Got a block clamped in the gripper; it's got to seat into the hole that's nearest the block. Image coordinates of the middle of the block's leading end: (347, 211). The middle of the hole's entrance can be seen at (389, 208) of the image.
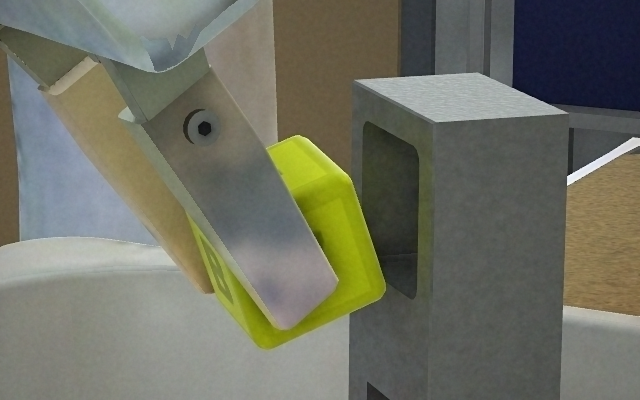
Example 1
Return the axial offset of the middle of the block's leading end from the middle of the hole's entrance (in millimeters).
11 mm

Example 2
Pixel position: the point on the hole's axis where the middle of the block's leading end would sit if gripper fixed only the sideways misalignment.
(347, 212)

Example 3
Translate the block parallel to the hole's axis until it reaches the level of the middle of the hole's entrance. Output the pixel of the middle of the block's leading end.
(389, 208)

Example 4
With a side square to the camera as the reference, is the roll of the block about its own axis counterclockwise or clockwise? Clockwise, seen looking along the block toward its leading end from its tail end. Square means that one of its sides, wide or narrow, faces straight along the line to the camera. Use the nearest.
Clockwise

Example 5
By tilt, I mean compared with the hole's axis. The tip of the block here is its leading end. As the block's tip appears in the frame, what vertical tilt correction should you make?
Tip tilted down

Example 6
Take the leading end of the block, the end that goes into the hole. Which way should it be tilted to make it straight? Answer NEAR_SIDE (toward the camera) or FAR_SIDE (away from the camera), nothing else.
FAR_SIDE

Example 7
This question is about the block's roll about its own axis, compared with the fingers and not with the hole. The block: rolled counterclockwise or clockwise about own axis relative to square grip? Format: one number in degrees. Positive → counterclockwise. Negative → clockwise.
-6

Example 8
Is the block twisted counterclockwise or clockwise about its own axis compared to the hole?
Clockwise

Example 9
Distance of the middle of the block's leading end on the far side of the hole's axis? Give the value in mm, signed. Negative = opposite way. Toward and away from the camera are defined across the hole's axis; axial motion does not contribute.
0
